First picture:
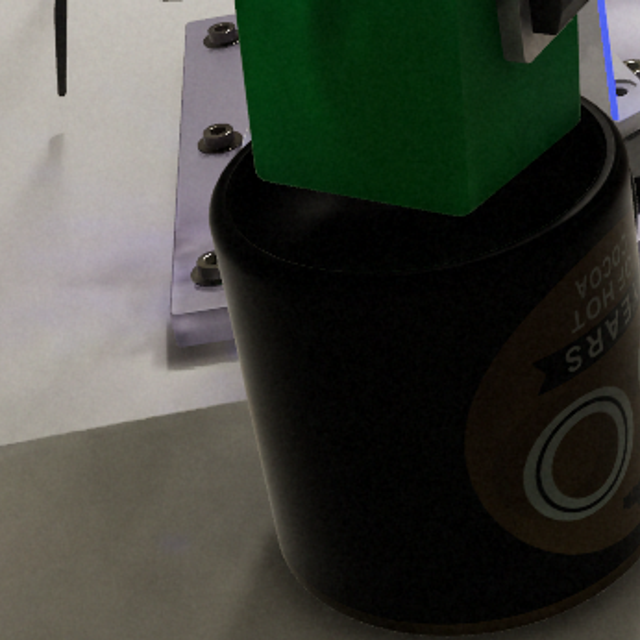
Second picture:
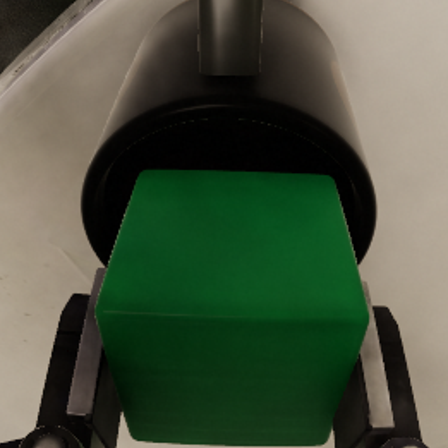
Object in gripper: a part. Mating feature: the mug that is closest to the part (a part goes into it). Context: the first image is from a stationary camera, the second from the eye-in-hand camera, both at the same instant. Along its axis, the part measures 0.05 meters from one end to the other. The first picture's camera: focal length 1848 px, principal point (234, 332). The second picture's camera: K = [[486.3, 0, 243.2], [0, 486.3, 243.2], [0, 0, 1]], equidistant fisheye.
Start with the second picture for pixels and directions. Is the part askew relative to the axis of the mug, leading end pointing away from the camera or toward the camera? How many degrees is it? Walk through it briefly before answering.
If it were straight, the part would be seen about 46° from end-on
It's seen about 39° from end-on
Its back end leans 46 - 39 = 7° toward the camera, so its leading end points away from the camera
Final answer: away, 7°
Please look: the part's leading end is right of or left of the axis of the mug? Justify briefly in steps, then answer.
Leading end at (234, 244), mug at (227, 236)
Gap along the axis ≈ 3.6 mm
Pushed straight in, it lands at (235, 235)
Its miss has a component of 8.0 px right
Scale that way ≈ 3.49 px/mm
Offset = 8.0 / 3.49 = 2.3 mm
Final answer: right
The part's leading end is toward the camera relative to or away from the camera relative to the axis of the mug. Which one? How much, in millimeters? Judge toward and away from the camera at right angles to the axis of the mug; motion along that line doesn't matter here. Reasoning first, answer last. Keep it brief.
The second picture: leading end at (234, 244), mug at (227, 236)
The first picture: leading end at (419, 152), mug at (411, 166)
Let g be the gap along the axis, d the offset away from the second picture's camera, and s the offset to the right in the second picture
s ≈ 2.3 mm
In the second picture it looks 2.2 mm out along the axis: 0.71 g + 0.71 d - 0.01 s = 2.2
In the first picture it looks 2.6 mm out along the axis: 0.87 g - 0.39 d - 0.29 s = 2.6
Solving: g = 3.6 mm, d = -0.4 mm
Final answer: toward, 0.4 mm
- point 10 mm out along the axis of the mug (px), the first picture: (404, 124)
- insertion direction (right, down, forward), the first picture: [0.20, 0.81, 0.55]
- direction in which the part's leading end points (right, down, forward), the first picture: [0.12, 0.87, 0.48]
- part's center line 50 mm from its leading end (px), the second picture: (230, 396)
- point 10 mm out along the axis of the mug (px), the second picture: (225, 262)
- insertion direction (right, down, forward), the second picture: [0.02, -0.72, 0.70]
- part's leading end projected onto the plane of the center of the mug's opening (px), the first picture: (422, 167)
